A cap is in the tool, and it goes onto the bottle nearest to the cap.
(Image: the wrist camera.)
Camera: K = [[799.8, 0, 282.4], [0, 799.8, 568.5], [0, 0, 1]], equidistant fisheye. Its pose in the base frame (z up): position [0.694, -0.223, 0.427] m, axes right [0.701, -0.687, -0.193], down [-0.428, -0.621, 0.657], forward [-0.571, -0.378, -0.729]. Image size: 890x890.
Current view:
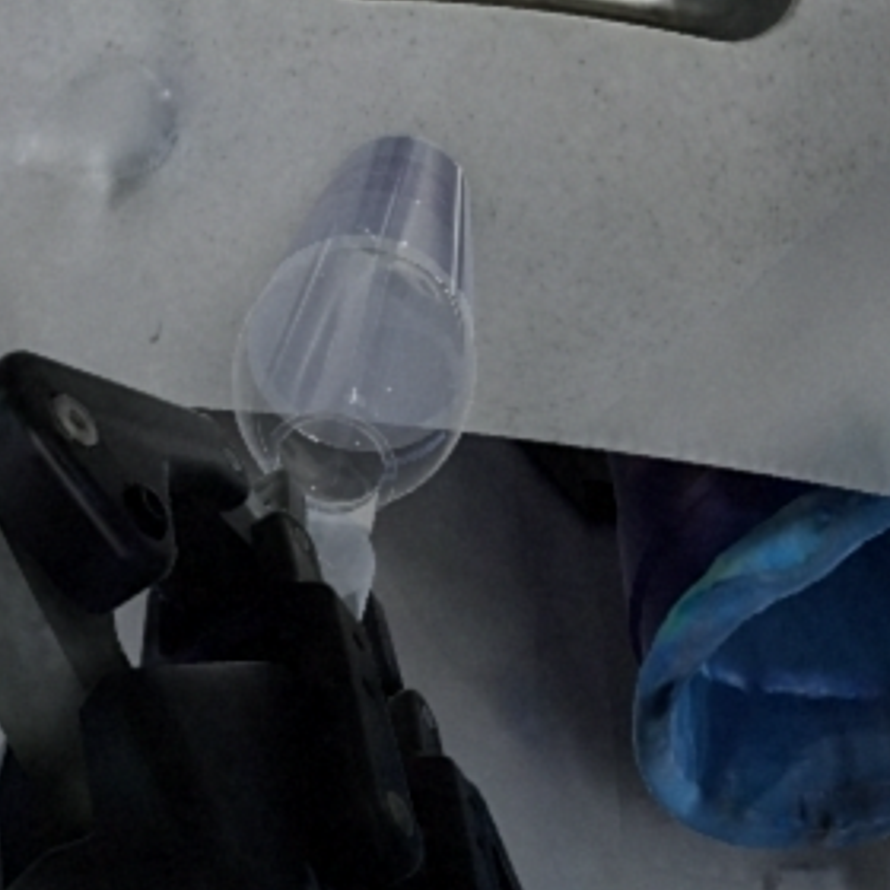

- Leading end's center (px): (306, 557)
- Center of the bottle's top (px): (328, 472)
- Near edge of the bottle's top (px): (343, 416)
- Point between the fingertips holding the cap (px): (298, 558)
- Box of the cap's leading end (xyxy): [240, 497, 374, 612]
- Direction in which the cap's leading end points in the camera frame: [0.26, -0.56, 0.79]
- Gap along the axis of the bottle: 32 mm
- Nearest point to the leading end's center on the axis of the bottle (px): (306, 557)
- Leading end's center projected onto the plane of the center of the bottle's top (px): (329, 472)
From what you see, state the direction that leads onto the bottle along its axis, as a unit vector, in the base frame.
[0.00, 0.00, -1.00]
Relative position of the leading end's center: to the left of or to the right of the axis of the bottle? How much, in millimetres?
0 mm
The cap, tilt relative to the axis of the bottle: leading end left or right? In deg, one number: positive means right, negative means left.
5
